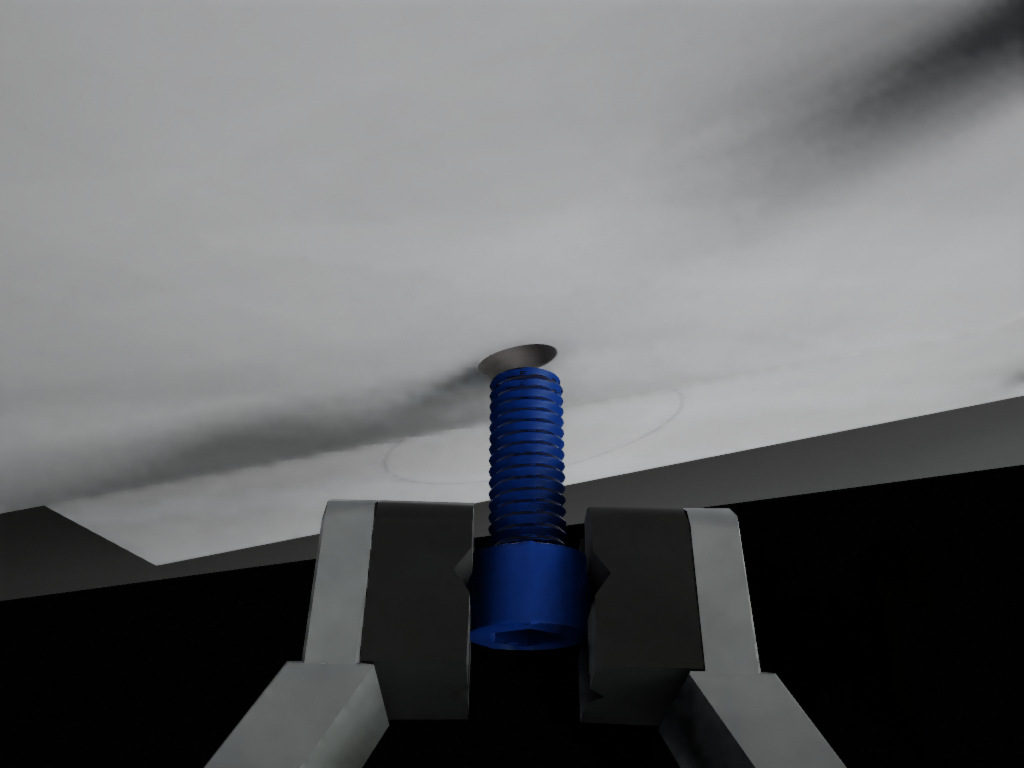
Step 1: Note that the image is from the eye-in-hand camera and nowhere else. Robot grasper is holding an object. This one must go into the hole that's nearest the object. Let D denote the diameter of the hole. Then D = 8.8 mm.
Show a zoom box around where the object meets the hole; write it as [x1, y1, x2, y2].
[350, 280, 700, 630]
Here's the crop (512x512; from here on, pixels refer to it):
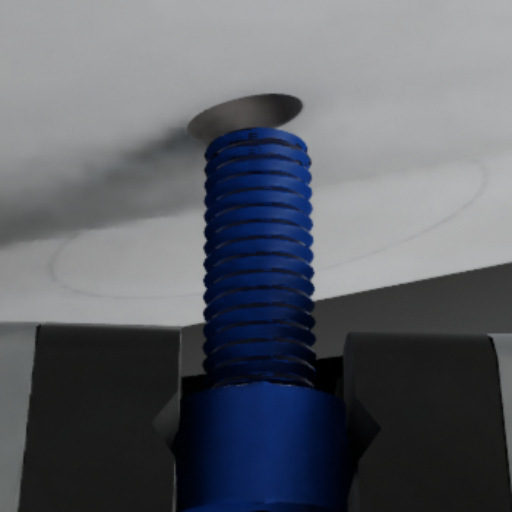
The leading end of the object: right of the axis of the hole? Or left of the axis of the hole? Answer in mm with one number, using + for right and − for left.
0
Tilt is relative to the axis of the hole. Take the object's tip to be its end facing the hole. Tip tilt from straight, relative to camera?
9° away from the camera.
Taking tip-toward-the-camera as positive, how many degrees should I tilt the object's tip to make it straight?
9 degrees
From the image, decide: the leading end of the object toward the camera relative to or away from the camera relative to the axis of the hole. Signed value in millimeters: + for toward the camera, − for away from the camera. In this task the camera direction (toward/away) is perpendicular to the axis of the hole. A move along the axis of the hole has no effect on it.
0
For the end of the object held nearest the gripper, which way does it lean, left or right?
left
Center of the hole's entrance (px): x=245, y=119
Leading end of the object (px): x=257, y=152
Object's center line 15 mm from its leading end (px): x=259, y=337
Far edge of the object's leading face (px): x=261, y=175
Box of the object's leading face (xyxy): [204, 127, 311, 175]
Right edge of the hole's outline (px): x=301, y=106
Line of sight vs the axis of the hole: 70 degrees
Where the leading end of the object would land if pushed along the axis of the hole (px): x=249, y=117
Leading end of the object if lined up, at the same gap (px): x=253, y=154
